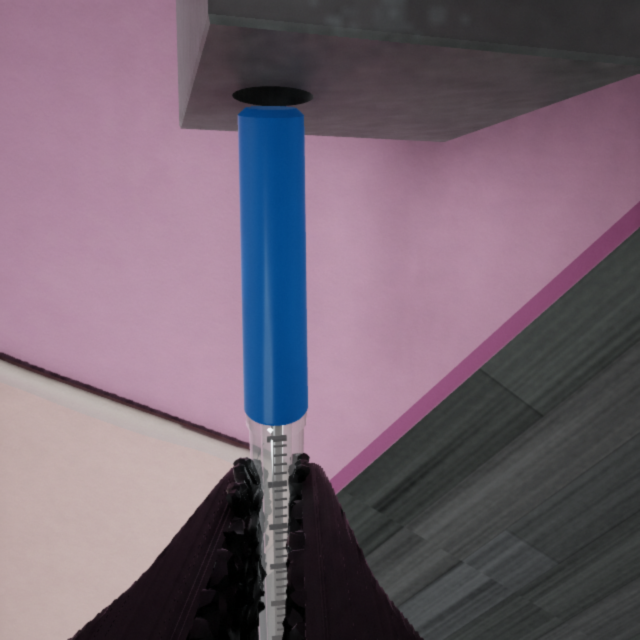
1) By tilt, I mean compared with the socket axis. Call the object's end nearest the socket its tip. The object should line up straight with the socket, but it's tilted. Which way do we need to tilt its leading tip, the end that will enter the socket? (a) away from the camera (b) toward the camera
a
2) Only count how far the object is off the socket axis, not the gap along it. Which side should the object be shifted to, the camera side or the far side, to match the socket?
The far side, 1.6 mm.
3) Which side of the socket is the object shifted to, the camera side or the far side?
The camera side, 1.6 mm.
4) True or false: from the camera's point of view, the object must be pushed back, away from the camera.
True
